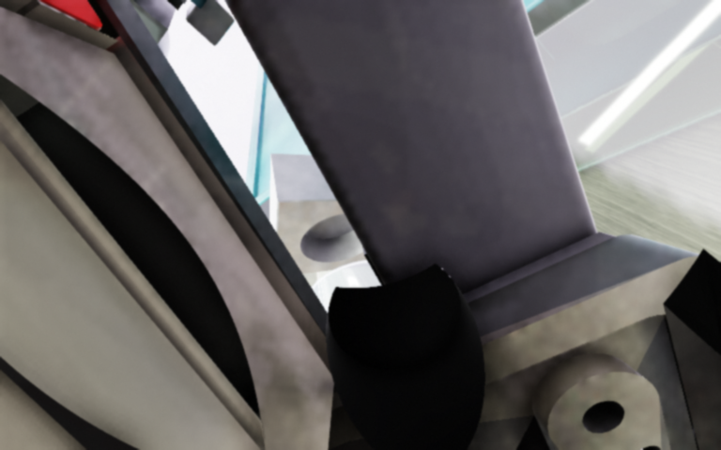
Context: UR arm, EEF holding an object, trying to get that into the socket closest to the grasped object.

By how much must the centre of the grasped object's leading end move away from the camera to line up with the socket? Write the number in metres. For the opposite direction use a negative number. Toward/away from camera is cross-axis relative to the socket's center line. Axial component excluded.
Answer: 0.0087
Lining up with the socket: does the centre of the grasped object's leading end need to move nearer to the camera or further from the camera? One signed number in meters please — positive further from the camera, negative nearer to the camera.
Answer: 0.0087
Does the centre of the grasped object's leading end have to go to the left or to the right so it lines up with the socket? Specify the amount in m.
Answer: 0.0002 m right
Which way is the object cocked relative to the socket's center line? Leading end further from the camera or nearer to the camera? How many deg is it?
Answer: 1.3° further
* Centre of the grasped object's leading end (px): x=354, y=285
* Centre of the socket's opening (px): x=341, y=240
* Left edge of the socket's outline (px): x=302, y=252
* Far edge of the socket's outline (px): x=346, y=259
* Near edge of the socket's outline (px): x=333, y=215
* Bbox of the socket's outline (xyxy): [300, 213, 379, 262]
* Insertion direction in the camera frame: [-0.28, -0.76, 0.58]
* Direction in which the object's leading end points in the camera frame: [-0.28, -0.75, 0.60]
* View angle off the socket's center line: 56.2°
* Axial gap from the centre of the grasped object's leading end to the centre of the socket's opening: 0.0300 m
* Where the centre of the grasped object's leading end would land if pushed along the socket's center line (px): x=337, y=230
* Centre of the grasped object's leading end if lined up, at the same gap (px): x=356, y=292
